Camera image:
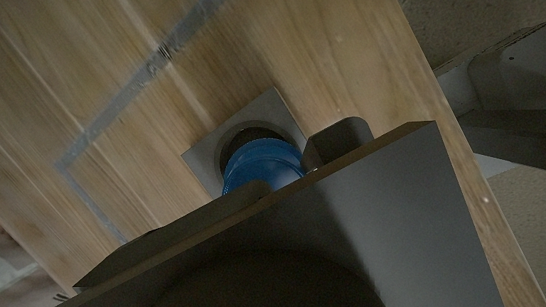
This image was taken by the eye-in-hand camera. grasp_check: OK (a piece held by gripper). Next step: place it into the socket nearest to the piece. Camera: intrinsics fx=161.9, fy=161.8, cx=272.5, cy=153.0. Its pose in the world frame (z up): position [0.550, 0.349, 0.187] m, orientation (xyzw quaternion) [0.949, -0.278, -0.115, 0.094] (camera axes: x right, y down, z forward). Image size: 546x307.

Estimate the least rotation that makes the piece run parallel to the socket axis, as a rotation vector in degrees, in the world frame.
[-1, -12, 0]

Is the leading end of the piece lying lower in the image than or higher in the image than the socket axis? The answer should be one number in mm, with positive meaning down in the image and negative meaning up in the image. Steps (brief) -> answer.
Leading end at (267, 180), socket at (257, 167)
Gap along the axis ≈ 11.1 mm
Pushed straight in, it lands at (269, 176)
Its miss has a component of 8.0 px down in the image
Scale that way ≈ 0.92 px/mm
Offset = 8.0 / 0.92 = 8.7 mm
Final answer: +8.7

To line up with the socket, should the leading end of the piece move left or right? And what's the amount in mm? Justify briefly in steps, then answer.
Leading end at (267, 180), socket at (257, 167)
Gap along the axis ≈ 11.1 mm
Pushed straight in, it lands at (269, 176)
Its miss has a component of 12.8 px right
Scale that way ≈ 0.95 px/mm
Offset = 12.8 / 0.95 = 13.5 mm
Final answer: left, 13.5 mm

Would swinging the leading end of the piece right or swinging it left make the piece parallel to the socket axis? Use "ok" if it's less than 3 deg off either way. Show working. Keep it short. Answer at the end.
Leading end at (267, 180)
10 mm back along its center line: (267, 184)
If it were straight, that would be at (265, 185)
The difference has a component of 2.0 px right
At about 1.09 px/mm, that's 2.0 / 1.09 = 1.8 mm
Its tail end leans asin(1.8 / 10) = 10° that way, so its leading end points left
Final answer: right

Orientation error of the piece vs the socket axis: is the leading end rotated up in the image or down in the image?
down

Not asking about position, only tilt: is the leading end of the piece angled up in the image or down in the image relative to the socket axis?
down
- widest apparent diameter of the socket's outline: 81 px
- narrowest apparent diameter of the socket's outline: 74 px
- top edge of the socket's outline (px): (256, 126)
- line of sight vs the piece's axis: 18 deg
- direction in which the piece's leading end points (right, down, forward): [-0.02, -0.14, 0.99]
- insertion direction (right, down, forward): [0.17, -0.24, 0.96]
